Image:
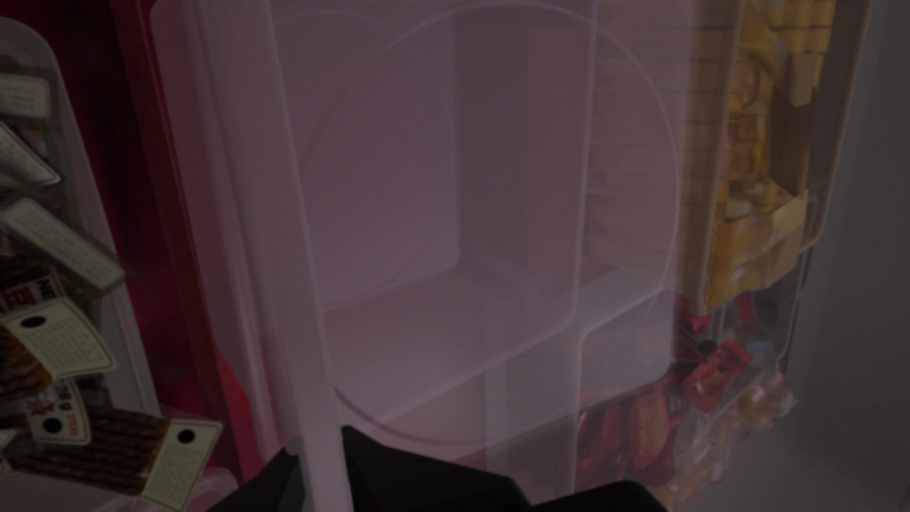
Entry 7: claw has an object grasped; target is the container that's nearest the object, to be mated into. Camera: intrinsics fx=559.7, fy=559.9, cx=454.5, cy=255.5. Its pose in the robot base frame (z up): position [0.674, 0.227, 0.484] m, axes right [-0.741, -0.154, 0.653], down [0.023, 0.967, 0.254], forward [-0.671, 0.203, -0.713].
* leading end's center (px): (515, 242)
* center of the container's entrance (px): (450, 199)
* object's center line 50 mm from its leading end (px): (573, 268)
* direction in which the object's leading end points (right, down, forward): [-0.45, -0.26, 0.85]
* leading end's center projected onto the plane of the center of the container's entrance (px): (423, 213)
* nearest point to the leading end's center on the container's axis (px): (542, 225)

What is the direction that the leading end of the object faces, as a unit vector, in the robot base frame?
[-0.24, -0.01, -0.97]

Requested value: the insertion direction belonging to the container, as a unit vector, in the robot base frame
[0.00, 0.00, -1.00]

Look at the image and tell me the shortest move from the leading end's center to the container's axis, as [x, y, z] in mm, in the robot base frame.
[-20.8, -10.3, 0.0]

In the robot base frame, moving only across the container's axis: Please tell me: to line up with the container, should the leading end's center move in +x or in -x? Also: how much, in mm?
-x, 20.8 mm

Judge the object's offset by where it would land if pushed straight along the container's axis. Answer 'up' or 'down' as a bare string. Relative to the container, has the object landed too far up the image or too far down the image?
down

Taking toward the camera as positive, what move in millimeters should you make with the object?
-18.5 mm

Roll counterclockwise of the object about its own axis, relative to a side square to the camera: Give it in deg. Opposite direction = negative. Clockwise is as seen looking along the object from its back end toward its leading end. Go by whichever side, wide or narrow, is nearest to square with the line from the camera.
31

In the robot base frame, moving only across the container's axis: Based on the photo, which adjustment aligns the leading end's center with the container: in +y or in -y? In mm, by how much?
-y, 10.3 mm

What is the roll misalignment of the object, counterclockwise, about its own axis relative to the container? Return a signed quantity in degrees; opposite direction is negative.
1

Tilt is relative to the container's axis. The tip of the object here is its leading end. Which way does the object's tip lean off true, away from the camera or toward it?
Away

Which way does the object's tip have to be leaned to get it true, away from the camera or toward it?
Toward
